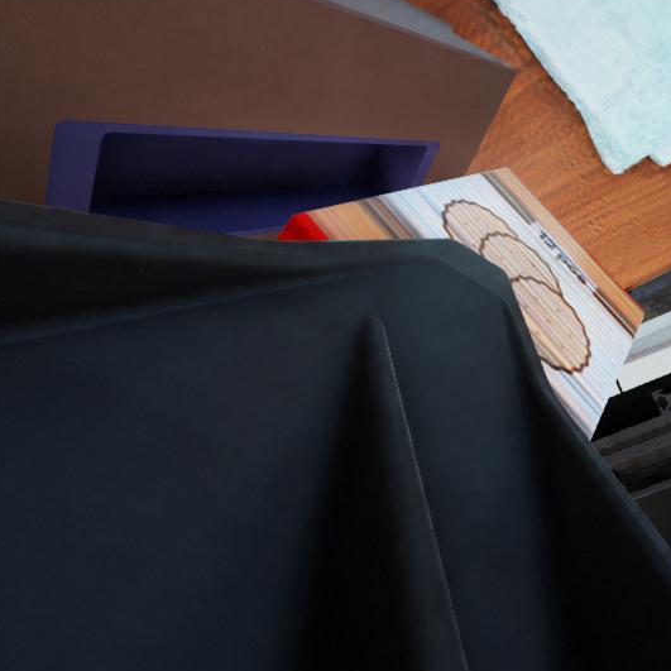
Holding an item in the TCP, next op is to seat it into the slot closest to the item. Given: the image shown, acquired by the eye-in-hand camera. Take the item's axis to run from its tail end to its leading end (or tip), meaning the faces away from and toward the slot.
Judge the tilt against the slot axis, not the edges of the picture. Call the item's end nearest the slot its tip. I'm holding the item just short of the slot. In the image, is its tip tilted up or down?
Up

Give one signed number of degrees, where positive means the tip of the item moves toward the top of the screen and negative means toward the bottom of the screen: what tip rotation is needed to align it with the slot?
-11

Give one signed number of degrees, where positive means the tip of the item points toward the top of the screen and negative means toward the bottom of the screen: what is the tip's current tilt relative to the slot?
11

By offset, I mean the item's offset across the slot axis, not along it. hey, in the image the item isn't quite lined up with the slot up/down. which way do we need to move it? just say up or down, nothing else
down

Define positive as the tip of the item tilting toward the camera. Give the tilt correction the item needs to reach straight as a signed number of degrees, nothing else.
-11

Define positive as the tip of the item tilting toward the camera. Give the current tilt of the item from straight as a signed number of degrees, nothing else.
11

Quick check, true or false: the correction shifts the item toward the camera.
True
